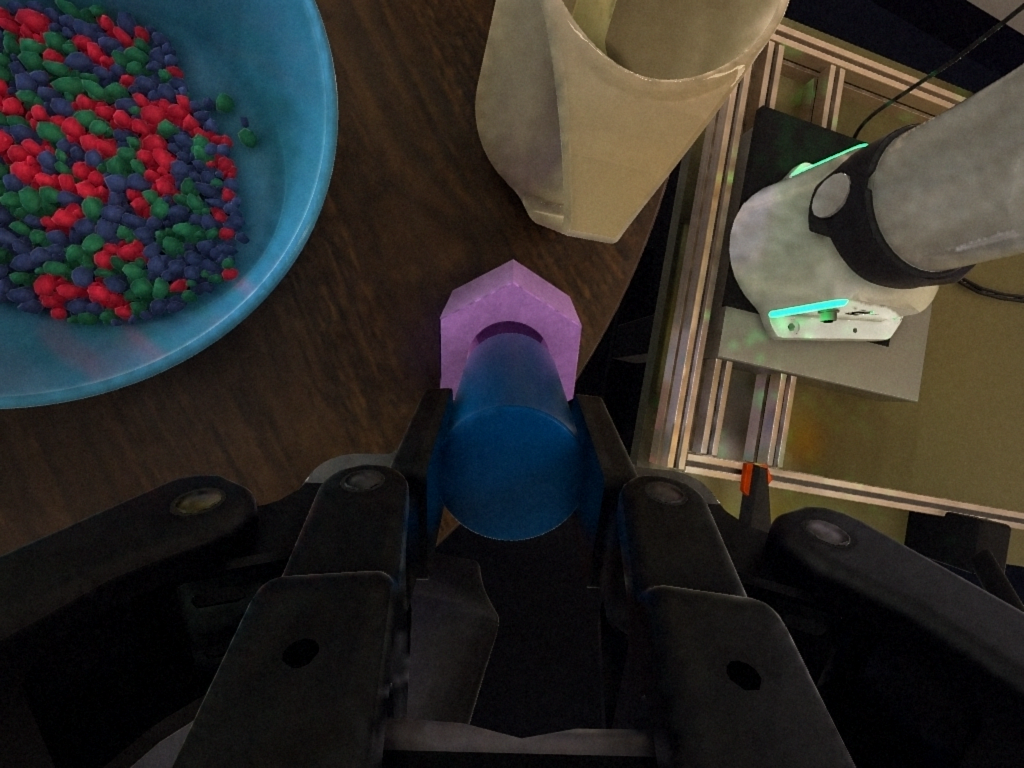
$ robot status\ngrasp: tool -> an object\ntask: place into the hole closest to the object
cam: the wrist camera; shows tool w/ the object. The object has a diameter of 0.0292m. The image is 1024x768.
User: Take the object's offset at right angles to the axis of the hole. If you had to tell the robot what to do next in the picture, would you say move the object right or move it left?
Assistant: I'd say move it left.
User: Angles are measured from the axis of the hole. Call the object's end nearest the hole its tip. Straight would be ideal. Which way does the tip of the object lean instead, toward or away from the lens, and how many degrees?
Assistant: Away from the lens, 6°
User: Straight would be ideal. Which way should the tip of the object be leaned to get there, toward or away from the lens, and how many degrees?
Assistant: Toward the lens, 6°
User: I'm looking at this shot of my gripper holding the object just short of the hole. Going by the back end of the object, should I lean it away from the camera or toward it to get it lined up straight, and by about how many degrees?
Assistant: Away from the camera, 6°
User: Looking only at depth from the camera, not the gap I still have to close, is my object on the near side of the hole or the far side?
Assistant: It's on the near side.
